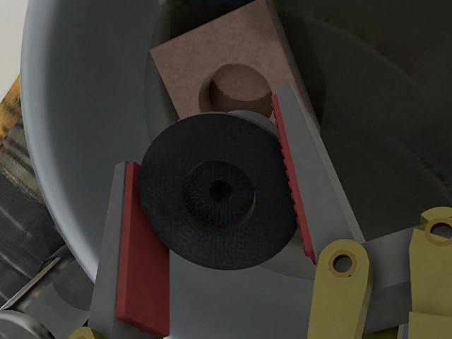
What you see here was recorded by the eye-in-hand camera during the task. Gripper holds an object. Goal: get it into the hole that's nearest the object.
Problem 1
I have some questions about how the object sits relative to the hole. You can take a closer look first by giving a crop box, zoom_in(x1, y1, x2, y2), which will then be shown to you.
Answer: zoom_in(160, 10, 370, 220)
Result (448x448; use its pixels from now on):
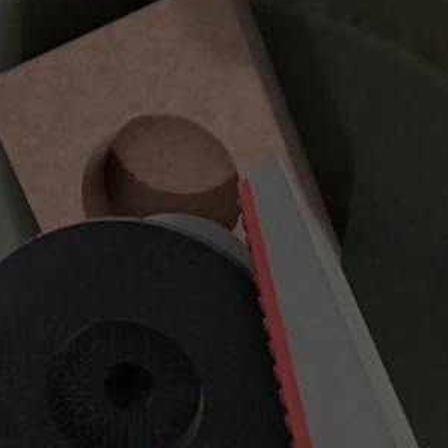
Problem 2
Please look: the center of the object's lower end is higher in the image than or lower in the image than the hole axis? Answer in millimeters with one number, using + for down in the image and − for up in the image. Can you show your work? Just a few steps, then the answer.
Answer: Leading end at [176, 307], hole at [160, 196]
Gap along the axis ≈ 74.1 mm
Pushed straight in, it lands at [227, 221]
Its miss has a component of 22.0 px down in the image
Scale that way ≈ 3.76 px/mm
Offset = 22.0 / 3.76 = 5.9 mm
Final answer: +5.9
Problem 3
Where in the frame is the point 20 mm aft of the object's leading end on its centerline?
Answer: [155, 341]
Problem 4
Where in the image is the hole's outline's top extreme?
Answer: [160, 113]
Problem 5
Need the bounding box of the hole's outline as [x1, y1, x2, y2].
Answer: [81, 113, 241, 275]
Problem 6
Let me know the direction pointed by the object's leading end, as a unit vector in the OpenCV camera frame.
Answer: [0.21, -0.33, 0.92]
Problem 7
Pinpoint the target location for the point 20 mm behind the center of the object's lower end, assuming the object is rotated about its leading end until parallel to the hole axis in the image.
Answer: [155, 342]
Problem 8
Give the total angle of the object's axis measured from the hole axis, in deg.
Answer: 0
